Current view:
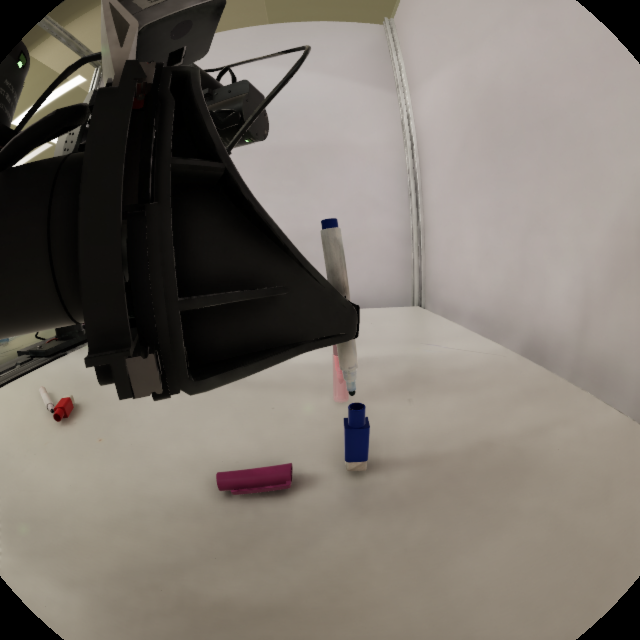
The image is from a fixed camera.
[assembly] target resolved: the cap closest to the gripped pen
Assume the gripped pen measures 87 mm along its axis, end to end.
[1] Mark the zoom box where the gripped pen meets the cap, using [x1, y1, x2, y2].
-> [320, 340, 420, 440]
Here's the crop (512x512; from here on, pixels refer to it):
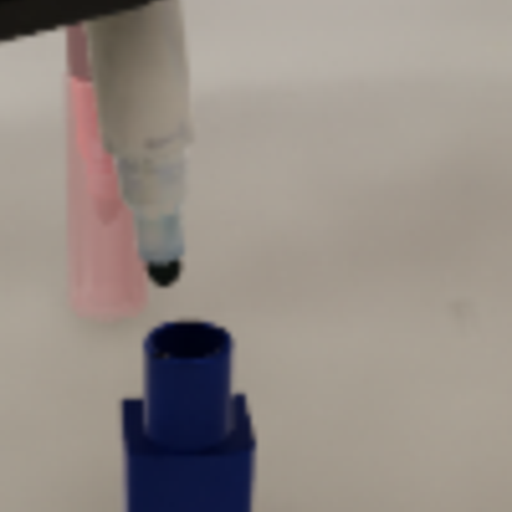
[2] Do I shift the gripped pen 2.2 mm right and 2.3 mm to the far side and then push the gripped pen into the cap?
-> Not yet. That move goes the wrong way. Tilt the gripped pen's top 6° right, pivoting on its bottom. Move the gripped pen 2.2 mm right and 2.3 mm to the near side. Then push it straight in.
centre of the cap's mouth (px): (188, 340)
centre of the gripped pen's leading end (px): (166, 284)
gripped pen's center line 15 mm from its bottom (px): (150, 147)
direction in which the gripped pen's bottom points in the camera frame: [0.14, 0.97, 0.19]
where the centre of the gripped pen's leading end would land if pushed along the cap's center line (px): (166, 329)
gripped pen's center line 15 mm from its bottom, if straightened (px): (165, 146)
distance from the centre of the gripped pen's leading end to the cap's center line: 3.2 mm
